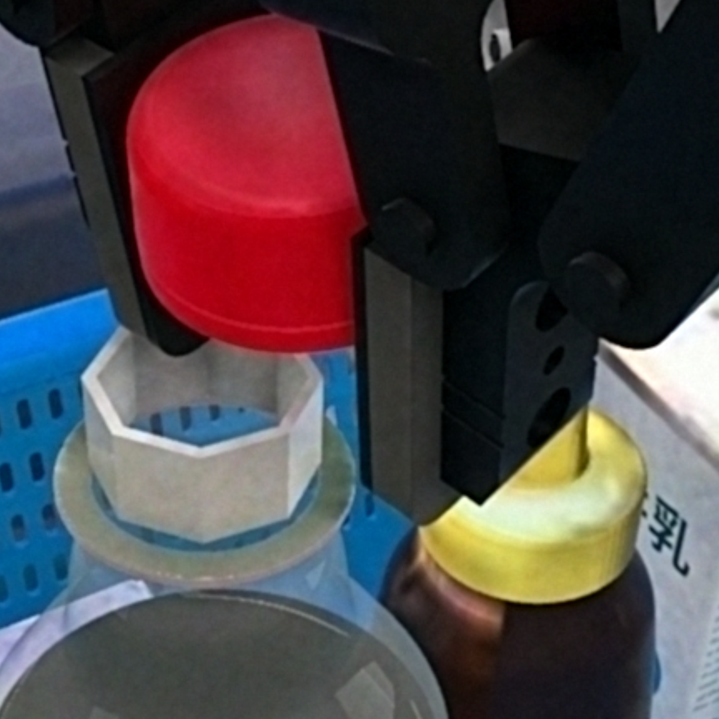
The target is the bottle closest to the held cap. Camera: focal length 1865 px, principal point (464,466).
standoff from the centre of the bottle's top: 25.0 mm
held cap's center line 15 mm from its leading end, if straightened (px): (306,99)
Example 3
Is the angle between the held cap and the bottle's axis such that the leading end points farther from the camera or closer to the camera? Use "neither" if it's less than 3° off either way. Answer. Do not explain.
farther
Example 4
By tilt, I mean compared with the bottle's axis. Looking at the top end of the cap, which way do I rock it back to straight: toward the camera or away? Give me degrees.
Away from the camera, 7°
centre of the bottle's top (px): (203,377)
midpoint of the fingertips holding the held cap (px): (330,332)
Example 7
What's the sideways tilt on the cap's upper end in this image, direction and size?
Left, 5°
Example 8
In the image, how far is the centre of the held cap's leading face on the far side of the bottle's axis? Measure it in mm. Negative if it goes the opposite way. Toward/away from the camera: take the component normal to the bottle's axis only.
-9.1
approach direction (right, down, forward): [-0.07, 0.73, 0.68]
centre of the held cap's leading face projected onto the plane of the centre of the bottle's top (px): (301,434)
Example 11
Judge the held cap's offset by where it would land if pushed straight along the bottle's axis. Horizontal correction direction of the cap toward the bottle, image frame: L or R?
L
